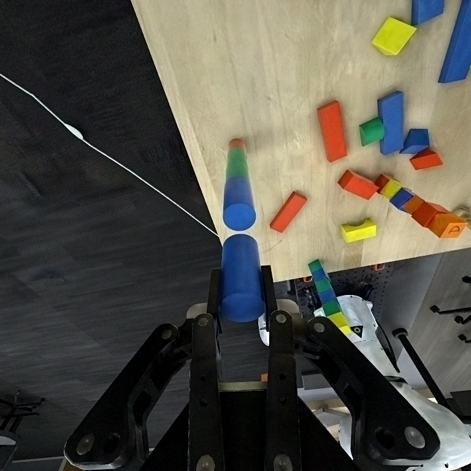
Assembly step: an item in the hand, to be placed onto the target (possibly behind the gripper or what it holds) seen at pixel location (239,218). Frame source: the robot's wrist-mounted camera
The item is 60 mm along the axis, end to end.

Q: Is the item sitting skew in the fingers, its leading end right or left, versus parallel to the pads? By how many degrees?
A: 0 deg
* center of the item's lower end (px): (240, 247)
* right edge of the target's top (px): (256, 216)
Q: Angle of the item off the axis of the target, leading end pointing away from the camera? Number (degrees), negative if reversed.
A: 1
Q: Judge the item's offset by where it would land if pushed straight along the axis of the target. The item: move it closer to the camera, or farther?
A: Closer
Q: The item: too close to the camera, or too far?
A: Too far
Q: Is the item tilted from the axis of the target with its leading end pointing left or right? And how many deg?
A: 1 deg right
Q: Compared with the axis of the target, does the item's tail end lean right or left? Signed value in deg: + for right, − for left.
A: -1
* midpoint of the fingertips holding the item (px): (241, 276)
